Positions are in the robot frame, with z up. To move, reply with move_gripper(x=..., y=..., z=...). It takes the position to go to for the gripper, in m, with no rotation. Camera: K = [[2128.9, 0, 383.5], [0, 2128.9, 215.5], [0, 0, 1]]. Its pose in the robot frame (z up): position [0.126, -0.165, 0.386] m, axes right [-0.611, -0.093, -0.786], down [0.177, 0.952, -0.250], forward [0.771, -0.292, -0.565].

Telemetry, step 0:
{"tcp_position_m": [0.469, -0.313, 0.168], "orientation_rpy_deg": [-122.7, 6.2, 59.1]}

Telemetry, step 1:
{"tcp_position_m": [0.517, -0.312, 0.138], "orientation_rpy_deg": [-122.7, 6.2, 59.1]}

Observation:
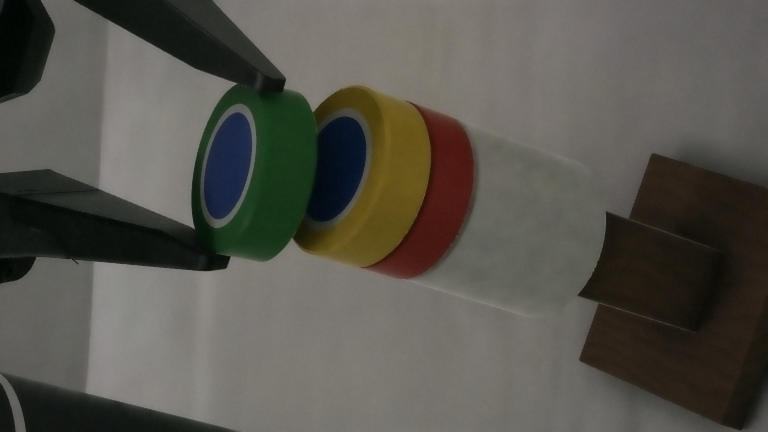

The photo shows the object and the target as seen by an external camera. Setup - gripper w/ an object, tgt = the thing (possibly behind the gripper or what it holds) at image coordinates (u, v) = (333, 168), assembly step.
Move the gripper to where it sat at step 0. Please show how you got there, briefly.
Now at [0.517, -0.312, 0.138]
Move by [-0.048, -0.001, 0.030]
x: 0.517 - 0.048 = 0.469
y: -0.312 - 0.001 = -0.313
z: 0.138 + 0.030 = 0.168
So: move_gripper(x=0.469, y=-0.313, z=0.168)
